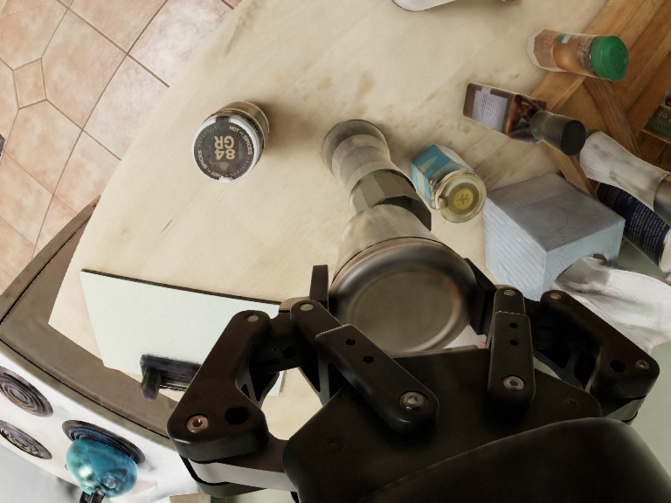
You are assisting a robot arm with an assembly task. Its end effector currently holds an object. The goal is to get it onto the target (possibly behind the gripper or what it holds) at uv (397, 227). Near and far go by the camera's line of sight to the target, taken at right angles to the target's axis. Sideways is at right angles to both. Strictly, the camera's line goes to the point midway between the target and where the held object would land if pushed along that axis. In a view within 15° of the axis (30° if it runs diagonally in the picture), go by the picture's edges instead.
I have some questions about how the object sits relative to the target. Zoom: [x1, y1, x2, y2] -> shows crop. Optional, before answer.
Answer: [260, 160, 490, 390]
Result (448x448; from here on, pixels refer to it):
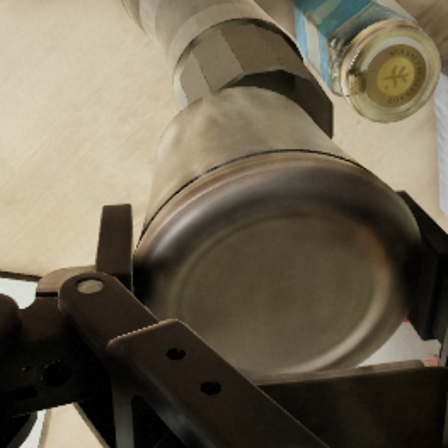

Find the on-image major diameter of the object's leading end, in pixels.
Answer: 170

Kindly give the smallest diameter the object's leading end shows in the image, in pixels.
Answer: 146

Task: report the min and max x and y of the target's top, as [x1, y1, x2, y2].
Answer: [197, 65, 333, 191]

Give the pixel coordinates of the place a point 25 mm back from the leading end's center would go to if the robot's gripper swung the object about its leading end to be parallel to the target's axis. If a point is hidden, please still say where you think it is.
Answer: (259, 214)

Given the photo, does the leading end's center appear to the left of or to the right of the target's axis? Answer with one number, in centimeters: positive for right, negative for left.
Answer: -1.2

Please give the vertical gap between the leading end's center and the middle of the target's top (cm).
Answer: 1.1

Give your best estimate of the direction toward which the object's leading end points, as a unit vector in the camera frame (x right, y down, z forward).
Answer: [-0.04, -0.49, 0.87]

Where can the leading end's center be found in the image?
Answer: (238, 164)

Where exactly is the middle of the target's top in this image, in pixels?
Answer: (267, 131)

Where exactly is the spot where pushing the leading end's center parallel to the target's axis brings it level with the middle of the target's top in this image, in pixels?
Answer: (230, 146)

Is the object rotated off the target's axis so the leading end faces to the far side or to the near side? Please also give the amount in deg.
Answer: 4° to the far side

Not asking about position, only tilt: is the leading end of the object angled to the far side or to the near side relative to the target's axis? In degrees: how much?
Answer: 4° to the far side

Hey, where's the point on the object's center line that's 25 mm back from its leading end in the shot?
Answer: (253, 210)
